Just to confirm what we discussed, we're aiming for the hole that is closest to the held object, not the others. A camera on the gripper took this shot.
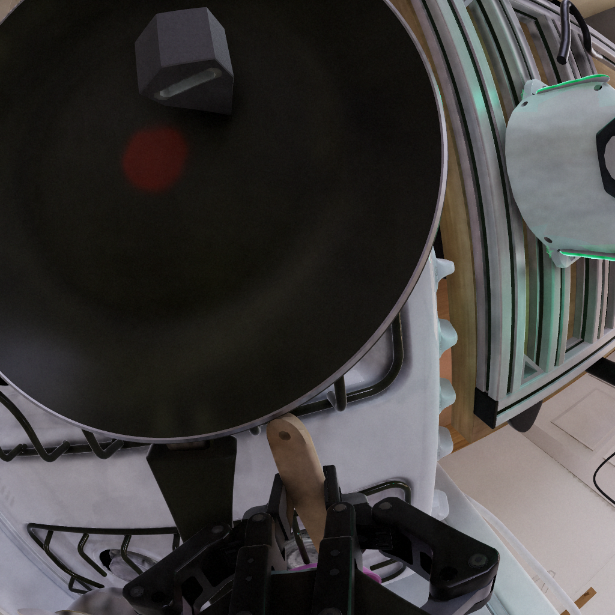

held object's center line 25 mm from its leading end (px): [294, 454]
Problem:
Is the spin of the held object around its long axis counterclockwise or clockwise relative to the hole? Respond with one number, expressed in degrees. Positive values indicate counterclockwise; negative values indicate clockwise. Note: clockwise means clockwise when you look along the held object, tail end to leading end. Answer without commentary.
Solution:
10
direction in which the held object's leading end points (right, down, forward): [-0.22, -0.94, -0.27]
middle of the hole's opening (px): [187, 84]
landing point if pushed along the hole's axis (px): [200, 88]
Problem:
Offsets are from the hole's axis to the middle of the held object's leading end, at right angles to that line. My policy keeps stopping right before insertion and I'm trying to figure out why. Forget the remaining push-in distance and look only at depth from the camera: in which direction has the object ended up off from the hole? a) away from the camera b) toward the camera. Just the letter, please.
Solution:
a
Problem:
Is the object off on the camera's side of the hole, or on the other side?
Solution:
the other side
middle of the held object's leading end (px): [281, 415]
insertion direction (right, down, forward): [-0.21, -0.94, -0.27]
